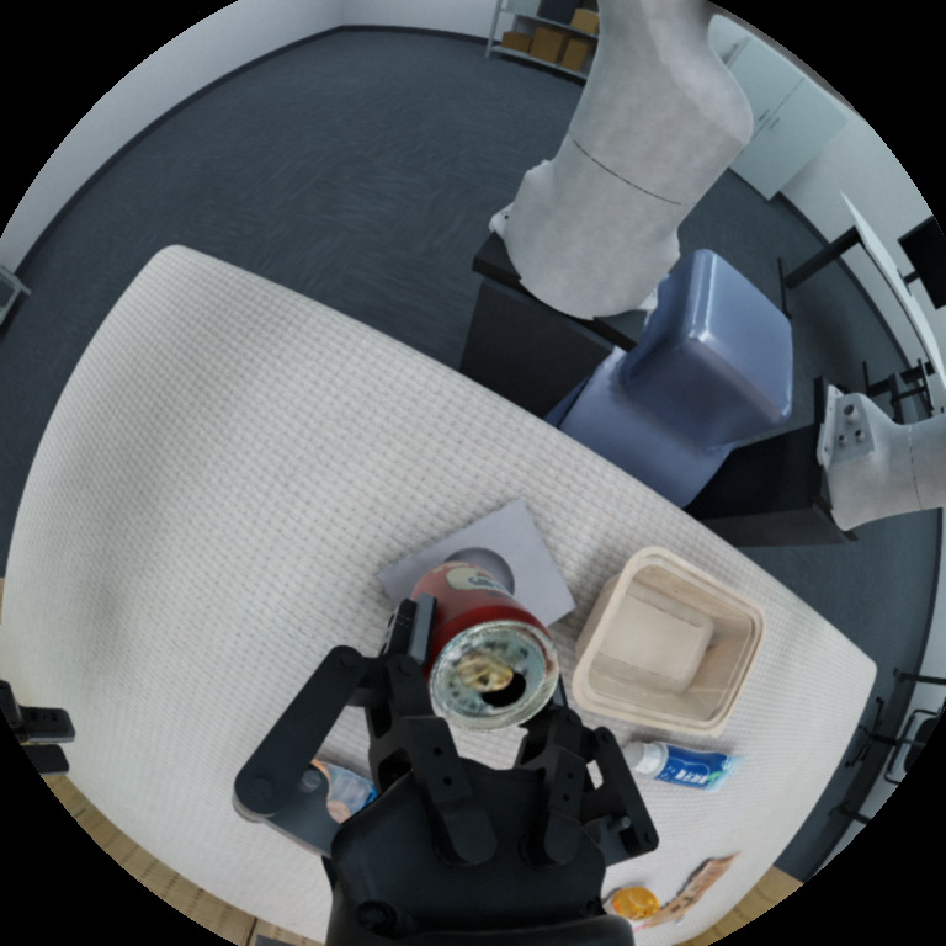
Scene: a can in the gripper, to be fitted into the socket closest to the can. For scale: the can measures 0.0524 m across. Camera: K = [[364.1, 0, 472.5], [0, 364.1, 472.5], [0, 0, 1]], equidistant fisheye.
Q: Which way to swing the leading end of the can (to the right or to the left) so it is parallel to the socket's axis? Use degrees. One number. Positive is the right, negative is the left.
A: 4
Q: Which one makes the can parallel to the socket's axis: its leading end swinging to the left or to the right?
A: right
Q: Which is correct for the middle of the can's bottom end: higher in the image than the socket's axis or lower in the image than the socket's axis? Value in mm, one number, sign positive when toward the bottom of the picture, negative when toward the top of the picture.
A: 3
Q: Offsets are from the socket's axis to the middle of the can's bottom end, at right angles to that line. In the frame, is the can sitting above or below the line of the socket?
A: Below
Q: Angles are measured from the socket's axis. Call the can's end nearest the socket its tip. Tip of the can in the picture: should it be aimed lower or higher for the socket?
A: lower
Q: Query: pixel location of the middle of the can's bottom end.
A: (455,604)
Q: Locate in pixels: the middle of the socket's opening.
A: (474,587)
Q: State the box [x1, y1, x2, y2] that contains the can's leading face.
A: [410, 560, 499, 644]
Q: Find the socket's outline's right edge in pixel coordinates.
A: (514,586)
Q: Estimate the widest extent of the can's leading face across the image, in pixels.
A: 90
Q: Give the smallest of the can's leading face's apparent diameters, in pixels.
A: 83
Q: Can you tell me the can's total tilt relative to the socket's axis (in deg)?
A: 9
